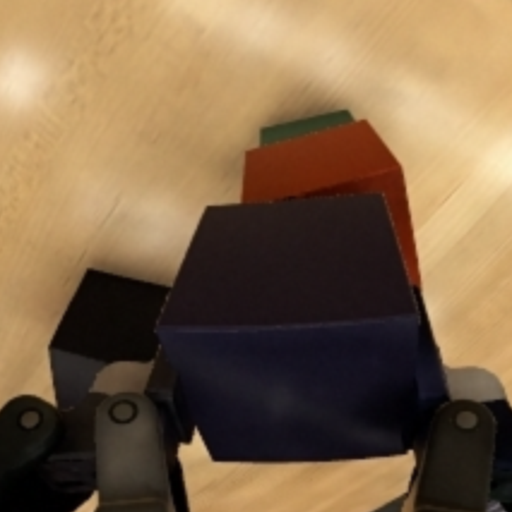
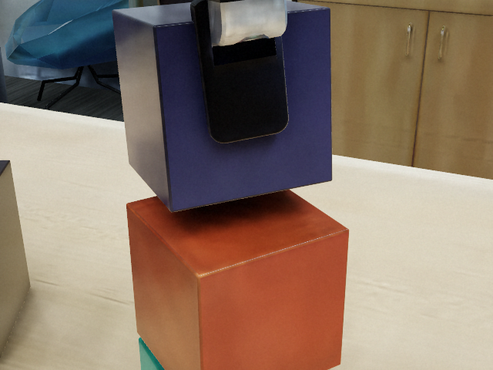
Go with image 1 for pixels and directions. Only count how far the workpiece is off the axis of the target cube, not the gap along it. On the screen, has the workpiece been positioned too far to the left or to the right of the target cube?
It has been positioned too far to the left.

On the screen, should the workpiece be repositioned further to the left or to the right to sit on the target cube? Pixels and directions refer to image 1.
It should be repositioned further to the right.

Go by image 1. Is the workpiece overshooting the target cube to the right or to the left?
left

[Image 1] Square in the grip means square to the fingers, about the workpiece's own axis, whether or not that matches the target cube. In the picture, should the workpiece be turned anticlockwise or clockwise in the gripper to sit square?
clockwise

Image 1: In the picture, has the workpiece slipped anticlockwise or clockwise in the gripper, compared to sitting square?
anticlockwise

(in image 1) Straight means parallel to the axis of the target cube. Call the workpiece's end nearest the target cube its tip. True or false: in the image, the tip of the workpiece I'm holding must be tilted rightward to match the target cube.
False

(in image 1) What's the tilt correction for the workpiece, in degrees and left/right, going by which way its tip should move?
6° left

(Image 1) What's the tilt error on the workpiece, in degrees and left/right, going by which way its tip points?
6° right

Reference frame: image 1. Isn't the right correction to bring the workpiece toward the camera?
No

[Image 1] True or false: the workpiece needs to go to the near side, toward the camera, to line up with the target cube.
False

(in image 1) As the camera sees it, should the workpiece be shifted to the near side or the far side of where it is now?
the far side

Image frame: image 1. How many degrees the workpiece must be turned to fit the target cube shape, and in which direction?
8° counterclockwise

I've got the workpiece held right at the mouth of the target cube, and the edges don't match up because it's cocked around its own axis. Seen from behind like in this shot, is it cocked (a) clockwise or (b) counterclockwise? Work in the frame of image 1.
a

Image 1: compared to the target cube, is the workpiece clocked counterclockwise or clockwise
clockwise
